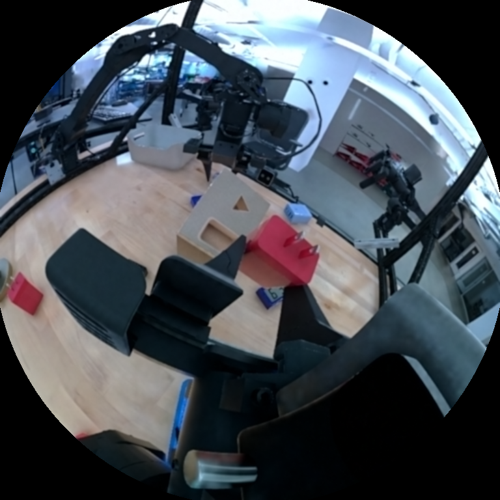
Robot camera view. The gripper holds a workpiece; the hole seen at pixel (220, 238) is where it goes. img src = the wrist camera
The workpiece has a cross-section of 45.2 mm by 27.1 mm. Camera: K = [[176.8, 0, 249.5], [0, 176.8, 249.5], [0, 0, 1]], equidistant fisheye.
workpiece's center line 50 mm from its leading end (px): [288, 251]
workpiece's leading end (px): [254, 264]
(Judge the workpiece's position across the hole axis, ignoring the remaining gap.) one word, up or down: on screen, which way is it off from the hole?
down
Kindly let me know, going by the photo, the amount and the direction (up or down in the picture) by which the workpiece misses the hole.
Down, 25.5 mm
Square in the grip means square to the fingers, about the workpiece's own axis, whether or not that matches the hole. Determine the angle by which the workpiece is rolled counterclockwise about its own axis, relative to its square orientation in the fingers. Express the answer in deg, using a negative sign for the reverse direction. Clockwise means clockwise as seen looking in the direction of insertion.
-7
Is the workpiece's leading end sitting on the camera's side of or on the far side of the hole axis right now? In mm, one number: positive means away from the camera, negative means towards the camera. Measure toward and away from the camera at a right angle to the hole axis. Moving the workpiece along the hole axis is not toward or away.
9.3
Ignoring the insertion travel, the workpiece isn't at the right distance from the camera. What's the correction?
Bring it closer to the camera.
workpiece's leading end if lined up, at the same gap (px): [245, 234]
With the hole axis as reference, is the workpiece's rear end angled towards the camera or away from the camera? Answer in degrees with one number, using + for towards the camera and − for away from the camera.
3
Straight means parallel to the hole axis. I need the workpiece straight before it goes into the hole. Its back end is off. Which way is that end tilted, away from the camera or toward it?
Toward the camera.
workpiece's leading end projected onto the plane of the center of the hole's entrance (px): [227, 259]
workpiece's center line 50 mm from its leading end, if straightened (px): [292, 270]
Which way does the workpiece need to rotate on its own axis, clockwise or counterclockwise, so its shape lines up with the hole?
counterclockwise
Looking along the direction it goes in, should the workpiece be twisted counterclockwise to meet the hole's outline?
Yes.
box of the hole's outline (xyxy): [198, 217, 241, 258]
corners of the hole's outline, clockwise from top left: [211, 217], [241, 238], [230, 258], [198, 237]
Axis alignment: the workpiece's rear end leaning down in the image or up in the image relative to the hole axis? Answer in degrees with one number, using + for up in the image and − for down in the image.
14
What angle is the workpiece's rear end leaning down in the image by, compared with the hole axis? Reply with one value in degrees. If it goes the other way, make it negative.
-14
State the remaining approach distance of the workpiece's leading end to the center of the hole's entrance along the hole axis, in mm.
Hard to tell at this size: probably 49 to 72 mm. A closer look would settle it.
